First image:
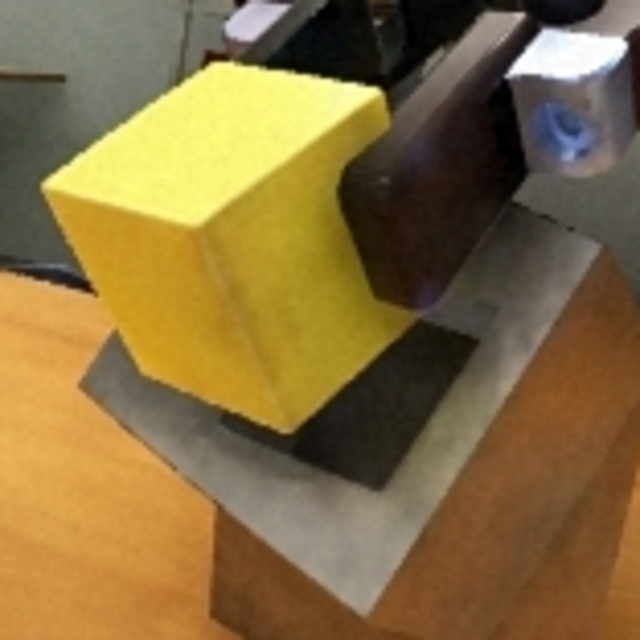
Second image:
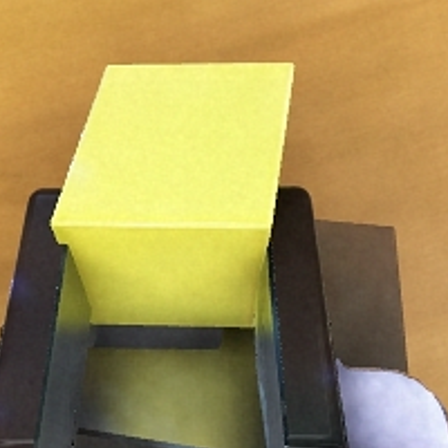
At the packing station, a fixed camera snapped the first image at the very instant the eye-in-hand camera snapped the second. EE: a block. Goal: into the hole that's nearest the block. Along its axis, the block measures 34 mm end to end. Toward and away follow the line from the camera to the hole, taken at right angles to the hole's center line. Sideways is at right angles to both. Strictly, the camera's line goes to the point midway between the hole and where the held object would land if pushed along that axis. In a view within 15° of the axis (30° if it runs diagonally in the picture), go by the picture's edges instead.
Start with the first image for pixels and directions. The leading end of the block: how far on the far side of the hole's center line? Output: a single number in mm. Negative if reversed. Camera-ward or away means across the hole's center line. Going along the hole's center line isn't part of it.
+6.4
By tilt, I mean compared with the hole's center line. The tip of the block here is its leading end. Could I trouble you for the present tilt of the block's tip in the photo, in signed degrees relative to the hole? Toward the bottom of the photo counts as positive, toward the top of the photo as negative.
+22°
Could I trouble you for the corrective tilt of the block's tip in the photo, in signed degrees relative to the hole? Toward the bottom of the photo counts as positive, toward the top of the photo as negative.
-22°
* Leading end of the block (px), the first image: (285, 341)
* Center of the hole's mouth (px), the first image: (351, 368)
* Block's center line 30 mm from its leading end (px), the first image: (214, 160)
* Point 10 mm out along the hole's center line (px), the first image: (318, 342)
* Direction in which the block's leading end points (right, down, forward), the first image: [0.14, 0.70, 0.70]
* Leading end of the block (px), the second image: (187, 253)
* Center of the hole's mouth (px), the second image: (151, 287)
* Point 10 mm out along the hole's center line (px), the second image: (148, 244)
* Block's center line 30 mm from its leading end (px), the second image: (182, 152)
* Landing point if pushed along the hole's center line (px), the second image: (189, 284)
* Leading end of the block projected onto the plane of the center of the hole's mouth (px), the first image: (311, 360)
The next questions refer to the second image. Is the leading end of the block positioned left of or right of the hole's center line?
Right
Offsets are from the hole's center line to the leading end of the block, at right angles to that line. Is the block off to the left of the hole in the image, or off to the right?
It's off to the right.
